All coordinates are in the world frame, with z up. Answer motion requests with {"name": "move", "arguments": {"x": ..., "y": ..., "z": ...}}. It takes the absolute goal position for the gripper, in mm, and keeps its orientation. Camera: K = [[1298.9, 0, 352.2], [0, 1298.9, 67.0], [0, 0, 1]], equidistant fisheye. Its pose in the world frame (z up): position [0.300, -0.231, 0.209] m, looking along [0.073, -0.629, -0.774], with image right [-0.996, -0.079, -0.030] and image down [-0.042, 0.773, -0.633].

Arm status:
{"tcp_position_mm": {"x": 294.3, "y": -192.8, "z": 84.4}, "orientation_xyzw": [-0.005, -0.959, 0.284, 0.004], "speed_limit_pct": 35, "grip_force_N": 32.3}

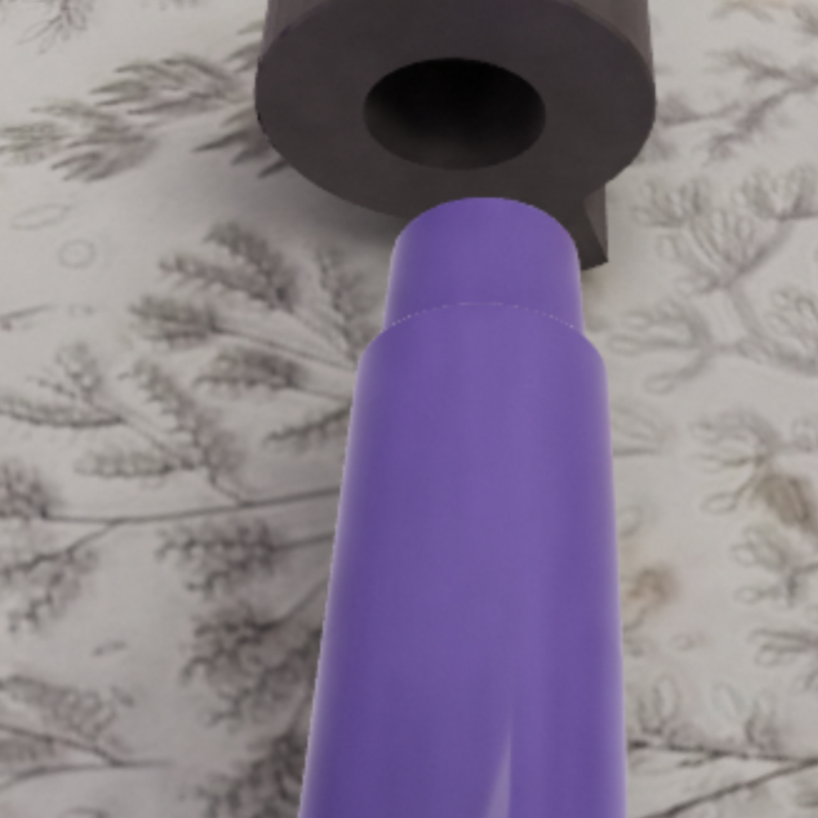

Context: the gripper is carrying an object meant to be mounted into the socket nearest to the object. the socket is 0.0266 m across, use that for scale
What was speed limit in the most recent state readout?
35%

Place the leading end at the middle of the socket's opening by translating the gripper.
{"name": "move", "arguments": {"x": 299.1, "y": -217.3, "z": 82.6}}

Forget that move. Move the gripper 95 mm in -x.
{"name": "move", "arguments": {"x": 199.3, "y": -192.8, "z": 84.4}}
